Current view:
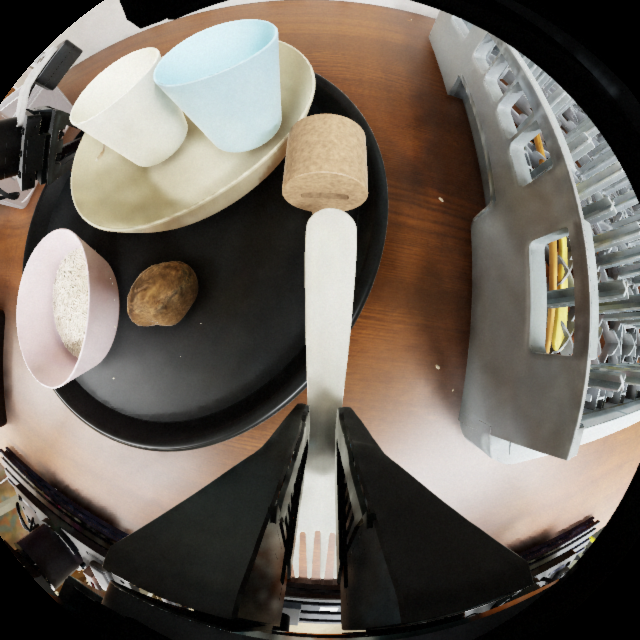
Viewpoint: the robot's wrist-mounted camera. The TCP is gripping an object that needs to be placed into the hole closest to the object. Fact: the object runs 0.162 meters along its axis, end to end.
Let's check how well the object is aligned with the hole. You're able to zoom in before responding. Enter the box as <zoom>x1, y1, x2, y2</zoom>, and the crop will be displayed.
<zoom>230, 110, 470, 350</zoom>
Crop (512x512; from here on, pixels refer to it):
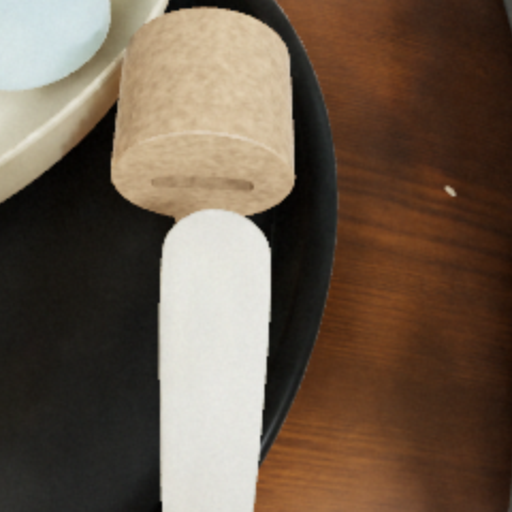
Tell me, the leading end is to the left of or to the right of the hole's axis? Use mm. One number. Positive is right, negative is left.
4
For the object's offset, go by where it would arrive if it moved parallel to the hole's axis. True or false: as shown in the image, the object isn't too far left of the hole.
True
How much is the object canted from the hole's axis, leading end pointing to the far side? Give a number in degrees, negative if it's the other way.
10
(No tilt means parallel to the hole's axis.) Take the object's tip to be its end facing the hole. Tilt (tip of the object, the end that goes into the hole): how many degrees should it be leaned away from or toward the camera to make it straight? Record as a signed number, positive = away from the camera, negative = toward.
-10°
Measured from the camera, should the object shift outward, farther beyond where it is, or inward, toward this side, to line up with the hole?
Outward
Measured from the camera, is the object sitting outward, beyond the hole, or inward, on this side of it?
Inward
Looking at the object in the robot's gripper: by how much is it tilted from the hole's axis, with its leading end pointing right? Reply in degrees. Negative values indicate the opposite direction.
1
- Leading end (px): [218, 211]
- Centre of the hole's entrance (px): [202, 182]
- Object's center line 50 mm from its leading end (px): [209, 439]
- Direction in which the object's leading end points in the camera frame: [0.05, -0.98, 0.21]
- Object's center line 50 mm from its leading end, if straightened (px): [211, 445]
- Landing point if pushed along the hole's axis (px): [219, 170]
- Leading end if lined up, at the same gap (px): [201, 222]
